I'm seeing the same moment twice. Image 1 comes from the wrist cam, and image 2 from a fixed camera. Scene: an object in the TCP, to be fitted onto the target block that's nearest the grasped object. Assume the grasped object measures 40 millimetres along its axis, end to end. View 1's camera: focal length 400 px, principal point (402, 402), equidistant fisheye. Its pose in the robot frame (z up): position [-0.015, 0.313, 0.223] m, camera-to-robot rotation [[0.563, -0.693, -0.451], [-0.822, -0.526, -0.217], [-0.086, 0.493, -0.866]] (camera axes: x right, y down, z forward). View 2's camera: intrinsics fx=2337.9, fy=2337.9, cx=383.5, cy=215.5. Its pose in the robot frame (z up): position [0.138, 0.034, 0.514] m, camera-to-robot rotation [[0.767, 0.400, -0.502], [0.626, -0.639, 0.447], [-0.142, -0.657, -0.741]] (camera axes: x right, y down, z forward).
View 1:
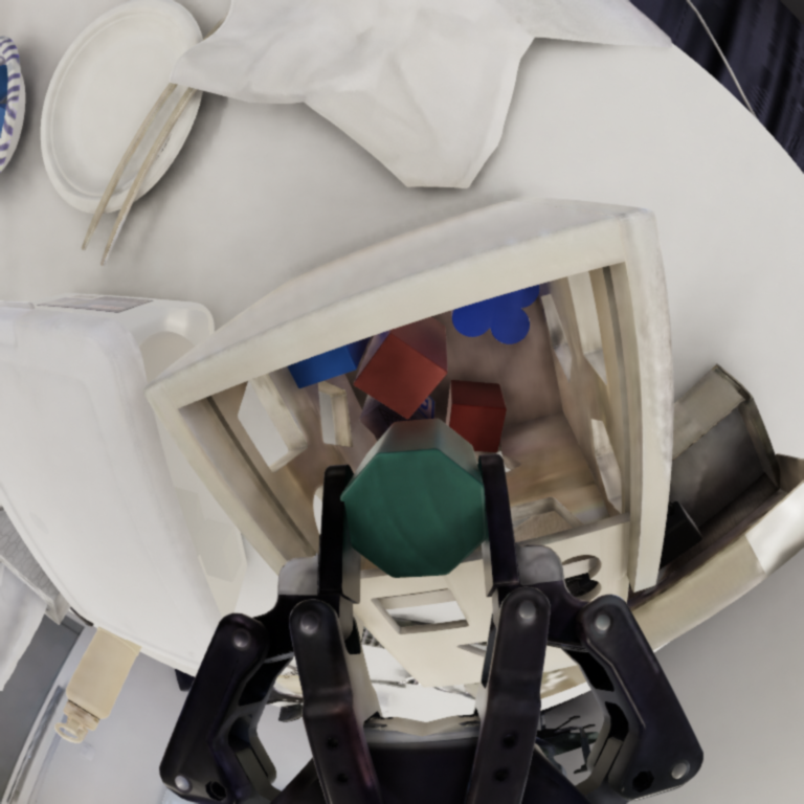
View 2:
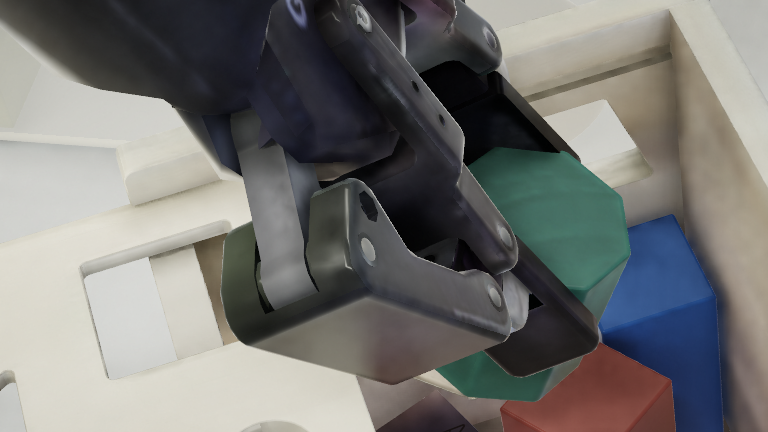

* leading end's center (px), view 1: (421, 471)
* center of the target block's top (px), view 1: (399, 379)
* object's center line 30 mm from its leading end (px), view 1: (415, 505)
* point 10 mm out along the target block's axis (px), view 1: (397, 390)
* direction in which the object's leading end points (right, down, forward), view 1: [0.10, -0.16, 0.98]
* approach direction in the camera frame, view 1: [0.09, -0.49, 0.87]
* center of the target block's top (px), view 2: (585, 393)
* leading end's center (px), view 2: (492, 329)
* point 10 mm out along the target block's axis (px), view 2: (582, 367)
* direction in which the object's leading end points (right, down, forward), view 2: [-0.21, 0.64, 0.74]
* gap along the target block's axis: 0.039 m
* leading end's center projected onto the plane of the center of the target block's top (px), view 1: (425, 414)
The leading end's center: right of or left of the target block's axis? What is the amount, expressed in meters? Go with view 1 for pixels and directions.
right, 0.013 m
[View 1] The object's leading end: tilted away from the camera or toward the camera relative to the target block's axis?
away
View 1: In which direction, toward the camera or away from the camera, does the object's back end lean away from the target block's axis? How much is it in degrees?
toward, 20°
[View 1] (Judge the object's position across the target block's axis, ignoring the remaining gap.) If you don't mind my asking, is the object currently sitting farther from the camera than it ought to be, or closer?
farther
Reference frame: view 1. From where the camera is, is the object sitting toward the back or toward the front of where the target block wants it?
back
